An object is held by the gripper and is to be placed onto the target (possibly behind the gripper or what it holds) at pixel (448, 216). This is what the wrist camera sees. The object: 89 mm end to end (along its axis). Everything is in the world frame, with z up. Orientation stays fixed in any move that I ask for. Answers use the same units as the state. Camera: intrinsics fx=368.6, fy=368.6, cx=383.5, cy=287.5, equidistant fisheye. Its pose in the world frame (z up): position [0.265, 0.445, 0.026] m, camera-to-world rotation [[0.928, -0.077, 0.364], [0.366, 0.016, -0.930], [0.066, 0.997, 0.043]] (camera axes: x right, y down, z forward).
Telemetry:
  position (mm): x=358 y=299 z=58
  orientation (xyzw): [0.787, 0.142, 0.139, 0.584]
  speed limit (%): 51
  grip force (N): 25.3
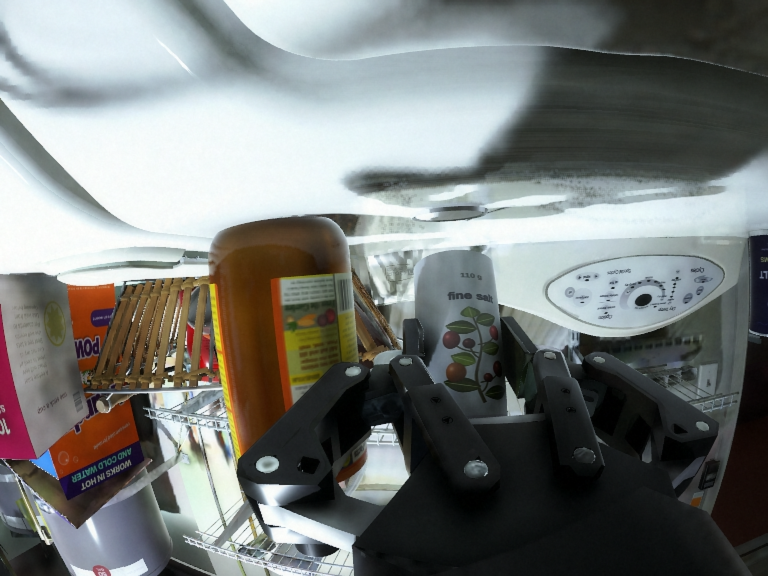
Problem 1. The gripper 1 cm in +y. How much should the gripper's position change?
x=0 y=10 z=0
